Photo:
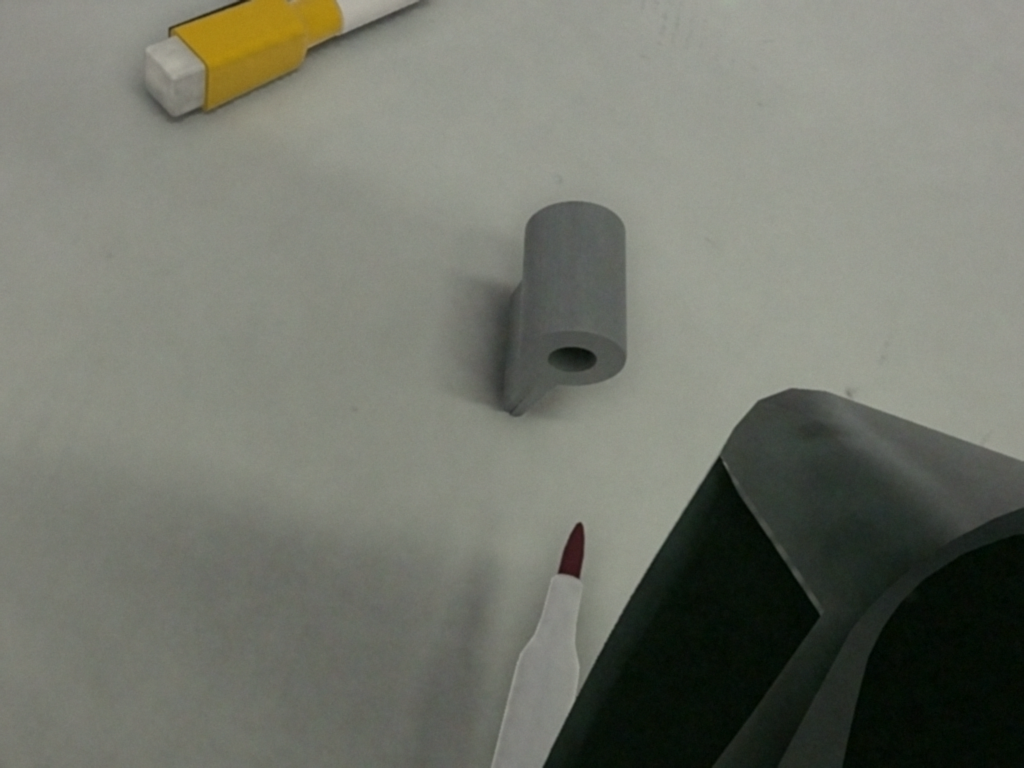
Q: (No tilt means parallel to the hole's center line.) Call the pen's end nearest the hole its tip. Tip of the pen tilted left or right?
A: Right
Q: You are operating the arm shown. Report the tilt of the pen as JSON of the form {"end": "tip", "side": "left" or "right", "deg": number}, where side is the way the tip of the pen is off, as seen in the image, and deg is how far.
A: {"end": "tip", "side": "right", "deg": 10.8}
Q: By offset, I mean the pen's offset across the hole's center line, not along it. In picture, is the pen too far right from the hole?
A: Yes
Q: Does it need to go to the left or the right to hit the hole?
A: left
